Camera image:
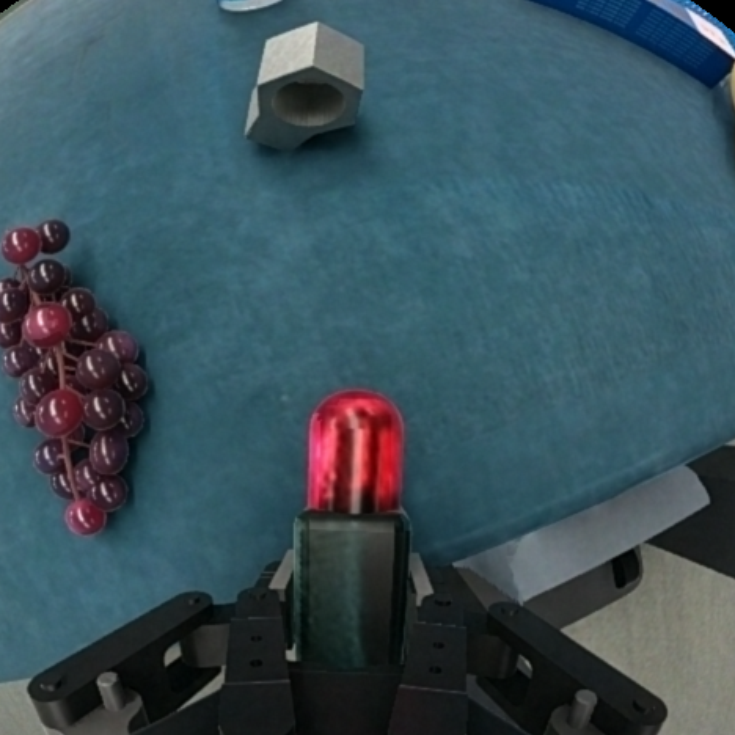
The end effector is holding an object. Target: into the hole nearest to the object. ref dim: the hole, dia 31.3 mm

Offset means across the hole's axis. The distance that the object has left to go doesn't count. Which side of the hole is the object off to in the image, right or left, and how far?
Right, 21.7 mm

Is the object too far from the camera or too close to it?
Too close to the camera, by 4.7 mm.
